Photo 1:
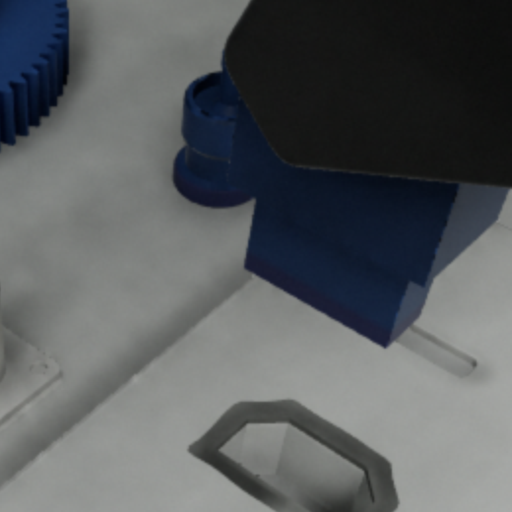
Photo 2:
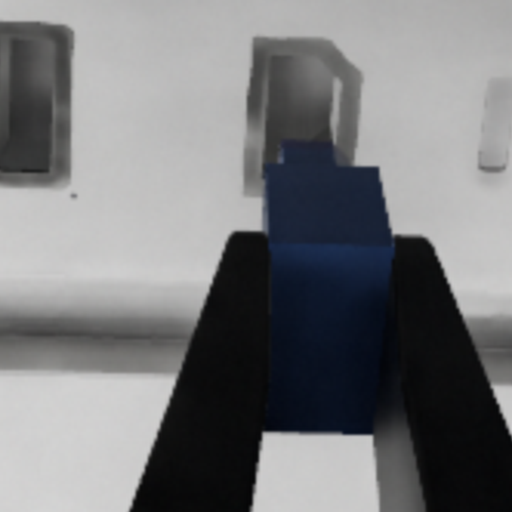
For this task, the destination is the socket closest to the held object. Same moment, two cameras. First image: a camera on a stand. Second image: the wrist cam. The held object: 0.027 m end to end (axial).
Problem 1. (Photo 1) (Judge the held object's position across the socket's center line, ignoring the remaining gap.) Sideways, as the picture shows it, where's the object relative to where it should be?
Too far left
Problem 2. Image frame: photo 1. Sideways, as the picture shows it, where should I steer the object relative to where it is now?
Further right
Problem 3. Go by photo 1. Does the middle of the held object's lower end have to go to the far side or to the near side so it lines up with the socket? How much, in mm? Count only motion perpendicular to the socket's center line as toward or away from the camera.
Near side, 0.5 mm
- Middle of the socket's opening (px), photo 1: (302,465)
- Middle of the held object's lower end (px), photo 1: (335,286)
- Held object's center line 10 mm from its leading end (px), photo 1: (357,203)
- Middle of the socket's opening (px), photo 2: (302,119)
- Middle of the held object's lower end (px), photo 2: (310,206)
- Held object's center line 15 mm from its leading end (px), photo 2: (317,276)
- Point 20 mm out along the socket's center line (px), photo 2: (308,189)
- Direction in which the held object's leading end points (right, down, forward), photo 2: [-0.08, -0.28, 0.96]
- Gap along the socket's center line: 27.4 mm
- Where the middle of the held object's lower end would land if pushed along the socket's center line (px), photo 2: (302,108)
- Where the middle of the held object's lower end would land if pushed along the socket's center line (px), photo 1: (290,459)
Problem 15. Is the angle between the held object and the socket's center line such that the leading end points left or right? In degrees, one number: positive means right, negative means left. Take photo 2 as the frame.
0
